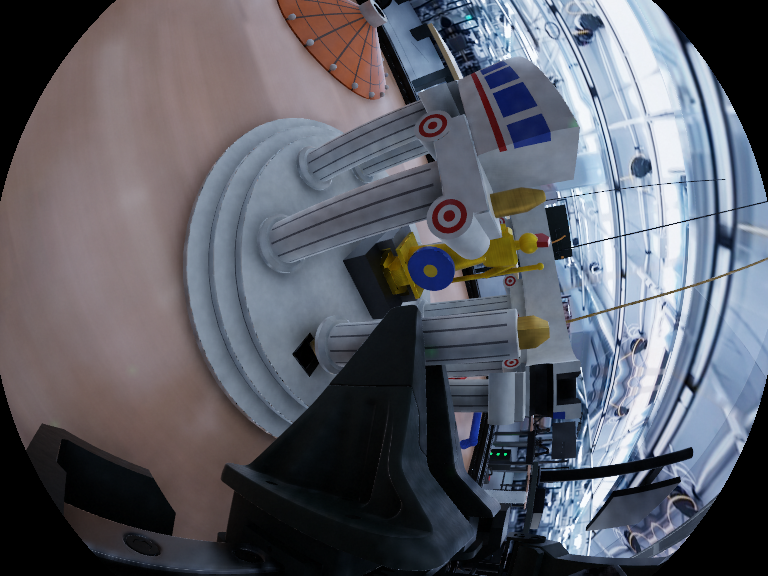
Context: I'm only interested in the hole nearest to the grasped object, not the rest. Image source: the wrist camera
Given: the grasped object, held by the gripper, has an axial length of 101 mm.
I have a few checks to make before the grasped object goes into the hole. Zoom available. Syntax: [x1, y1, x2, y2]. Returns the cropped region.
[280, 290, 380, 390]
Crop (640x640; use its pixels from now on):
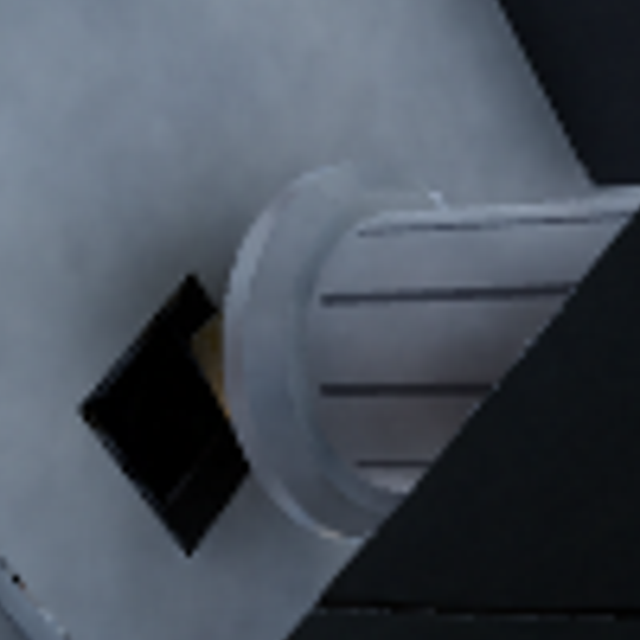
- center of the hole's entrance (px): x=190, y=414
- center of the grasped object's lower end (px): x=234, y=354
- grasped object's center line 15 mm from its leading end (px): x=380, y=352
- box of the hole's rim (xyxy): [84, 279, 284, 549]
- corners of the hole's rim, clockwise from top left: x=192, y=279, x=284, y=416, x=189, y=549, x=84, y=410
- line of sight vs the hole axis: 42°
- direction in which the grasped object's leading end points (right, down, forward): [-0.84, 0.14, 0.52]
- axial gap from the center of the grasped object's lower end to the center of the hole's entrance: 0.5 mm
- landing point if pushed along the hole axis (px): x=229, y=354
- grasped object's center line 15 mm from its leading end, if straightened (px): x=380, y=353
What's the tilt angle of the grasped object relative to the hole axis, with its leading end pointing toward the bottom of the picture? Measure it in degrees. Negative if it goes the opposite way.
0
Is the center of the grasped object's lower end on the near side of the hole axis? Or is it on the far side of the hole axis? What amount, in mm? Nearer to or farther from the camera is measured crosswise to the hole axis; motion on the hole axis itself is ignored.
4.1 mm to the far side
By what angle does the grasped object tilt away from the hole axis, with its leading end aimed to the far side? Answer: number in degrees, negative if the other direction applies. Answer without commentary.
0
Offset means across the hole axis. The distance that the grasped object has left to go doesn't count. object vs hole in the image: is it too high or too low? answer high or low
high
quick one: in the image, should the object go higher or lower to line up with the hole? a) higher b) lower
b
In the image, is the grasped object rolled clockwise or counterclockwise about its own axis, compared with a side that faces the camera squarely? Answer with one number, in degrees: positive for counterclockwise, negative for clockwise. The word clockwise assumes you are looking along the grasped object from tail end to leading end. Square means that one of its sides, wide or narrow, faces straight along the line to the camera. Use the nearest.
34
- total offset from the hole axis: 6.2 mm
